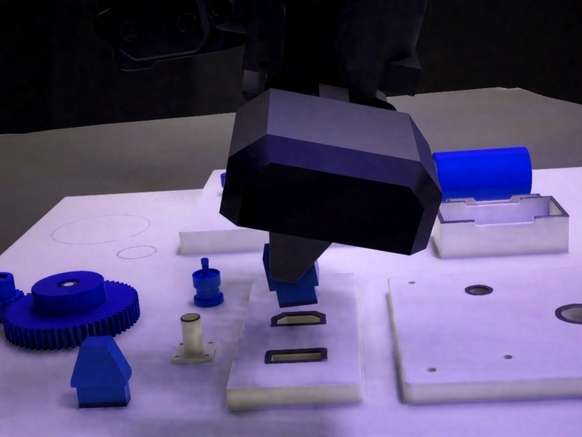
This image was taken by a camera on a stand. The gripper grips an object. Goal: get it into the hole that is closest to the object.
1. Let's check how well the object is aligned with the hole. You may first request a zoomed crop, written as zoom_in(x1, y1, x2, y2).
zoom_in(240, 270, 340, 370)
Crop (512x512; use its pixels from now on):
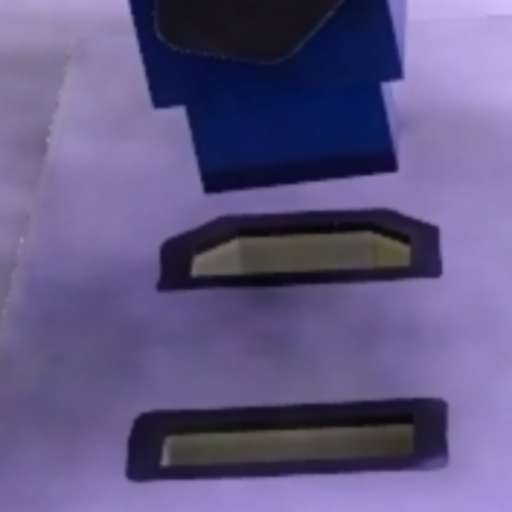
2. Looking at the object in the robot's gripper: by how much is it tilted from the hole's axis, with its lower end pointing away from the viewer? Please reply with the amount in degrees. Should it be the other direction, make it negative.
+13
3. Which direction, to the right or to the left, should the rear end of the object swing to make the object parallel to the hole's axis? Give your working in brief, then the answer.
Lower end at (303, 154)
10 mm back along its center line: (282, 56)
If it were straight, that would be at (294, 42)
The difference has a component of 13.4 px to the left
At about 12.08 px/mm, that's 13.4 / 12.08 = 1.1 mm
Its rear end leans asin(1.1 / 10) = 6° that way, so its lower end points to the right
Answer: right
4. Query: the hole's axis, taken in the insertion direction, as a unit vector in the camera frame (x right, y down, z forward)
[0.07, 0.96, 0.28]
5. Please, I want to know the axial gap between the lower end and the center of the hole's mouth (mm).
8.3 mm
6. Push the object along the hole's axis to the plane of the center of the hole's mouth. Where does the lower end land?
(309, 247)
